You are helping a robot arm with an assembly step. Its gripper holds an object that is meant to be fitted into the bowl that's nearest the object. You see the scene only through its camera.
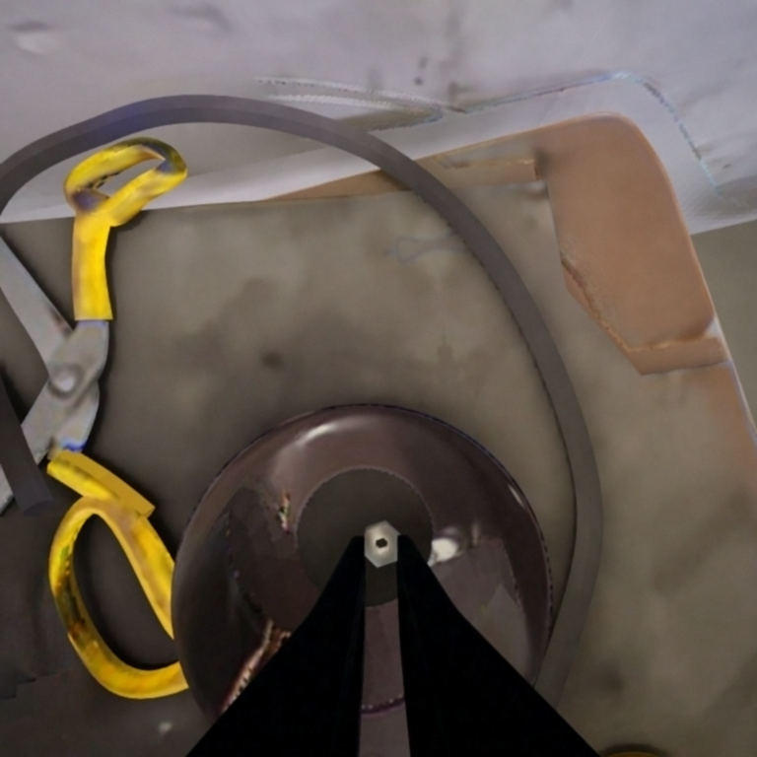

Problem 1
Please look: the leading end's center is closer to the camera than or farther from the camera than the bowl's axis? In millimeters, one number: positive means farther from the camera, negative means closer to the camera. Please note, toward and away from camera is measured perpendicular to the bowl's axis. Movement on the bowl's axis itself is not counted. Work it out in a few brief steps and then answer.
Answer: Leading end at [381, 540], bowl at [363, 595]
Gap along the axis ≈ 1.9 mm
Pushed straight in, it lands at [381, 537]
Its miss has a component of 56.7 px closer to the camera
Scale that way ≈ 3.74 px/mm
Offset = 56.7 / 3.74 = 15.2 mm
Answer: -15.2
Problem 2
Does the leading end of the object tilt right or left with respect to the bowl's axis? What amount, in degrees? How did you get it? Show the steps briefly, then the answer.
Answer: Leading end at [381, 540]
10 mm back along its center line: [382, 552]
If it were straight, that would be at [382, 555]
The difference has a component of 0.2 px left
At about 4.08 px/mm, that's 0.2 / 4.08 = 0.0 mm
Its back end leans asin(0.0 / 10) = 0° that way
Answer: 0 degrees
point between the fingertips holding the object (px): [380, 554]
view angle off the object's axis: 16 degrees
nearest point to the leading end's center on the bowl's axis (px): [363, 598]
